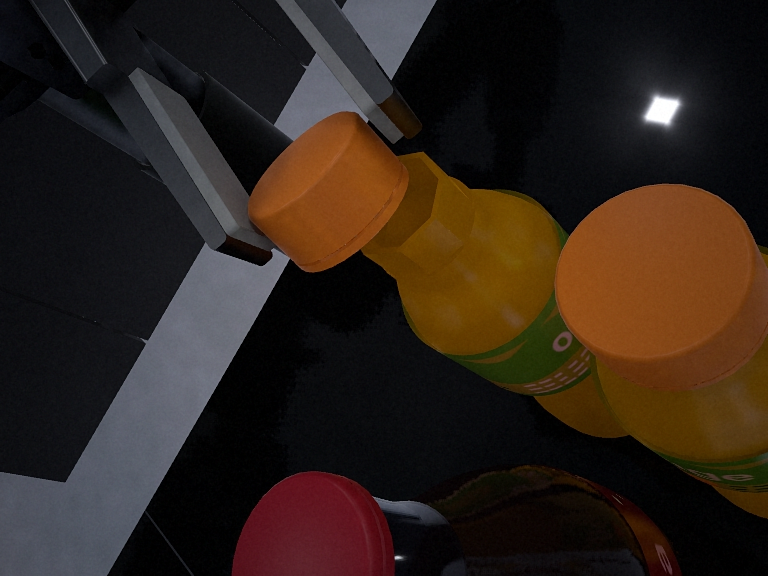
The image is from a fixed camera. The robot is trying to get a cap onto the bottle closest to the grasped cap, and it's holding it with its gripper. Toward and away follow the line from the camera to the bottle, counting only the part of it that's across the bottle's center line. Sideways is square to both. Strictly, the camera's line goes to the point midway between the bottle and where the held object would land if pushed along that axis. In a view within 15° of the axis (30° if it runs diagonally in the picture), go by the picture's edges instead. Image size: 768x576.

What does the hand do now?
Tilt the cap's rear end 9° toward the bottom of the picture and 19° to the near side, pivoting on its leading end. Shift the cap 8 mm toward the top of the picture and 2 mm to the near side. Then slide it straight on.
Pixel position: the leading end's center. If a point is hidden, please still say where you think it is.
(352, 217)
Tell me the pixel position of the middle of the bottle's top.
(393, 203)
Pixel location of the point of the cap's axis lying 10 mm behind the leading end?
(323, 186)
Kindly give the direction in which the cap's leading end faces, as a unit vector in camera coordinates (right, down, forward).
[0.62, 0.62, 0.48]
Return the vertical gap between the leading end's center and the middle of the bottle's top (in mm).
6 mm
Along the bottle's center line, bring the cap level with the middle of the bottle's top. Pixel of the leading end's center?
(367, 228)
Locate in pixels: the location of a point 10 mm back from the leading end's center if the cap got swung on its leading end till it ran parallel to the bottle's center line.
(324, 197)
